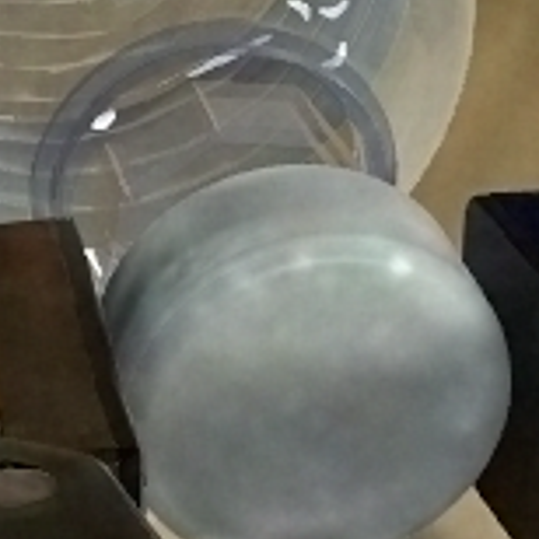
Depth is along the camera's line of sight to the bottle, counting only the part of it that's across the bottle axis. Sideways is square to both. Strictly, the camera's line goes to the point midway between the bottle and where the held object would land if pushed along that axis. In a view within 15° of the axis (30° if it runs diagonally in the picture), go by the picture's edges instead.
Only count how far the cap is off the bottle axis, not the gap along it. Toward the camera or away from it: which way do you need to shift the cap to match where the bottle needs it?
Away
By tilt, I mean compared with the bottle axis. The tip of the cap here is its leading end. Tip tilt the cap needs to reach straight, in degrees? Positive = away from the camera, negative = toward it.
+2°
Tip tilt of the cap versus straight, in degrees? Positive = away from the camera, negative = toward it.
-2°
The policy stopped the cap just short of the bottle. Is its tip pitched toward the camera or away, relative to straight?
Its tip is pitched toward the camera.
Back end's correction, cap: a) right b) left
a
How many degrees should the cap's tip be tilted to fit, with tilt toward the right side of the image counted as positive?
-2°
